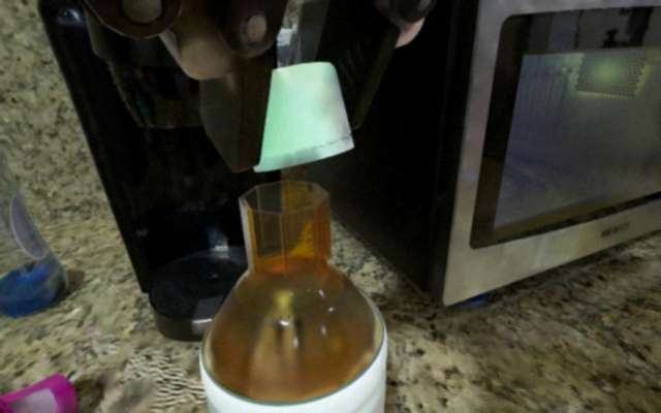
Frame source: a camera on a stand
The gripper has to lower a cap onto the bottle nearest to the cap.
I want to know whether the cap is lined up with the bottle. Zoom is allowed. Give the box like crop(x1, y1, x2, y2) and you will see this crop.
crop(170, 0, 410, 240)
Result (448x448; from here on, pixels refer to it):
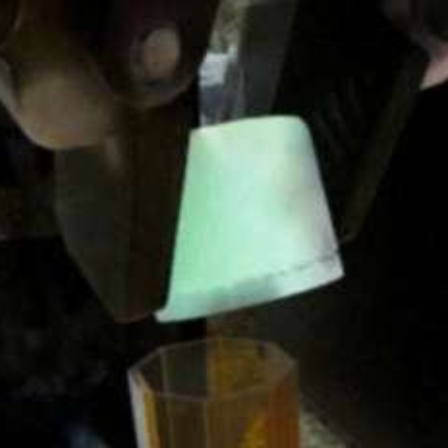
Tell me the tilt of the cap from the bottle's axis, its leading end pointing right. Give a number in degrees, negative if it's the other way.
10
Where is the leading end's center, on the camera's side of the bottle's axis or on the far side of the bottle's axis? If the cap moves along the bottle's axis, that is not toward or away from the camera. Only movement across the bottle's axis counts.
Far side
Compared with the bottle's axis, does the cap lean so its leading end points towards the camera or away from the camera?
Towards
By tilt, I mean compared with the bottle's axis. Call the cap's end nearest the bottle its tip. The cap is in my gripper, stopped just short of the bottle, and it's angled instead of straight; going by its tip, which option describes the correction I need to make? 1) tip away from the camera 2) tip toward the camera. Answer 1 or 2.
1
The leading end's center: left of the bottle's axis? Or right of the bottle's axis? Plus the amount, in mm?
Right, 7 mm
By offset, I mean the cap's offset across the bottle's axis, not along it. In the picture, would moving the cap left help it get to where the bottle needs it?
Yes
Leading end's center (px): [251, 296]
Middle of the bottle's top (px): [212, 365]
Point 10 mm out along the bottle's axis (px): [207, 305]
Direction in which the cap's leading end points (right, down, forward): [0.23, 0.95, 0.23]
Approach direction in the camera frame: [0.02, 0.91, 0.42]
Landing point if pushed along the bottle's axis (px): [254, 348]
